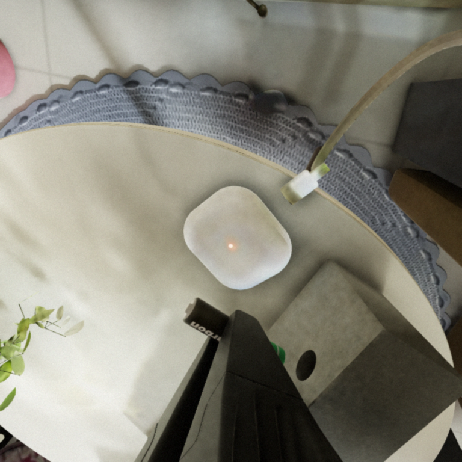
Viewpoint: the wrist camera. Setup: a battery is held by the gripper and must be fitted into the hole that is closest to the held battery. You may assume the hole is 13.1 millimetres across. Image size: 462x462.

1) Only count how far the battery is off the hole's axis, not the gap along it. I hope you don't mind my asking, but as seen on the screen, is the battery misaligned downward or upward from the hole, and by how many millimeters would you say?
Downward, 4 mm
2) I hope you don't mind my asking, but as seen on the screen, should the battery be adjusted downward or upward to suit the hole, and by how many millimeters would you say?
Upward, 4 mm
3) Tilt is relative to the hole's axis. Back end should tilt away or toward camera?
away
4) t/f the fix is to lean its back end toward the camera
false
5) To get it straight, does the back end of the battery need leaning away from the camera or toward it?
Away from the camera
